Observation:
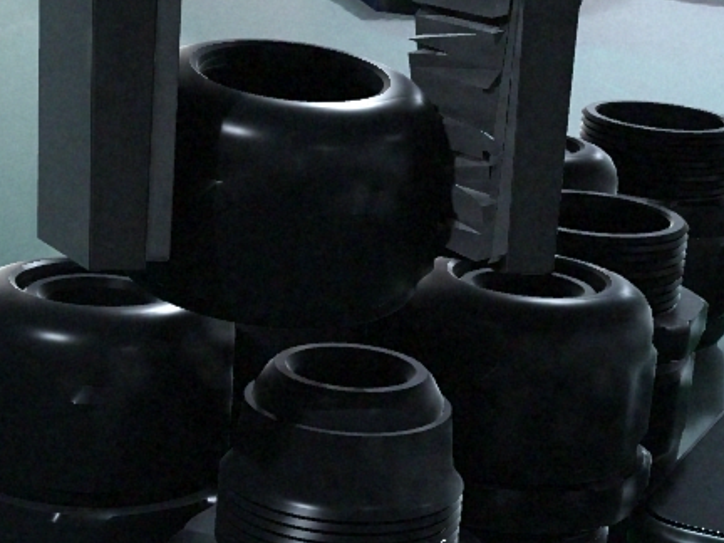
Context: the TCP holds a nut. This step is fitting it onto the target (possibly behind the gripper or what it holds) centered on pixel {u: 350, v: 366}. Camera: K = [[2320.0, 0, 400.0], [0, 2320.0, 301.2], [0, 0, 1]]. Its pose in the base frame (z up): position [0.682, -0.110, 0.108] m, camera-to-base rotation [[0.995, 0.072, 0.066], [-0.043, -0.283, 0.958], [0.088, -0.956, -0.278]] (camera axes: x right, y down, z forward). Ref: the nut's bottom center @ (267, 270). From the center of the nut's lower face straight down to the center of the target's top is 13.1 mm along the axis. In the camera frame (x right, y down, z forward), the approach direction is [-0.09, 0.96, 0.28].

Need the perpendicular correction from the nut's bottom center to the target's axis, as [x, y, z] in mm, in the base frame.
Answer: [11.8, 3.3, 0.0]

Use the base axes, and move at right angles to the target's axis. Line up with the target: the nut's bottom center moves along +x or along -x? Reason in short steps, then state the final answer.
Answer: Move right ≈ 11.7 mm, along [1.00, -0.03, 0.00]
Move farther from the camera ≈ 3.6 mm, along [0.03, 1.00, 0.00]
x: 11.7 × 1.0 + 3.6 × 0.03 = 11.8 mm
Answer: +x

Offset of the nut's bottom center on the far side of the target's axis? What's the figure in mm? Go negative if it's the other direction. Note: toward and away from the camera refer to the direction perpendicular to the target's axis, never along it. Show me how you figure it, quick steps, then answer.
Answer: Bottom at (267, 270), target at (350, 366)
Gap along the axis ≈ 13.1 mm
Pushed straight on, it lands at (259, 367)
Its miss has a component of 8.7 px closer to the camera
Scale that way ≈ 2.39 px/mm
Offset = 8.7 / 2.39 = 3.6 mm
Answer: -3.6

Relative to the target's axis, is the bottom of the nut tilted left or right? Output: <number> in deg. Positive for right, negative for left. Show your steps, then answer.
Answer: Bottom at (267, 270)
20 mm back along its center line: (284, 120)
If it were straight, that would be at (278, 116)
The difference has a component of 6.7 px right
At about 8.07 px/mm, that's 6.7 / 8.07 = 0.8 mm
Its tail end leans asin(0.8 / 20) = 2° that way, so its bottom points left
Answer: -2

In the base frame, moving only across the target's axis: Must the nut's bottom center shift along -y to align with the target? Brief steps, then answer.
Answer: Move right ≈ 11.7 mm, along [1.00, -0.03, 0.00]
Move farther from the camera ≈ 3.6 mm, along [0.03, 1.00, 0.00]
y: 11.7 × -0.03 + 3.6 × 1.0 = 3.2 mm
Answer: No

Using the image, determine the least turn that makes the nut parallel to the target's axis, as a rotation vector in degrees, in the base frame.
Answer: [-6, -2, 0]

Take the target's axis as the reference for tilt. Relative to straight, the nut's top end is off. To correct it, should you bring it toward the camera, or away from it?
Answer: away

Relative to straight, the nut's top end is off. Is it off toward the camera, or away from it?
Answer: toward
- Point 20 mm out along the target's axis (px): (363, 218)
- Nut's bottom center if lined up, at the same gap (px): (359, 270)
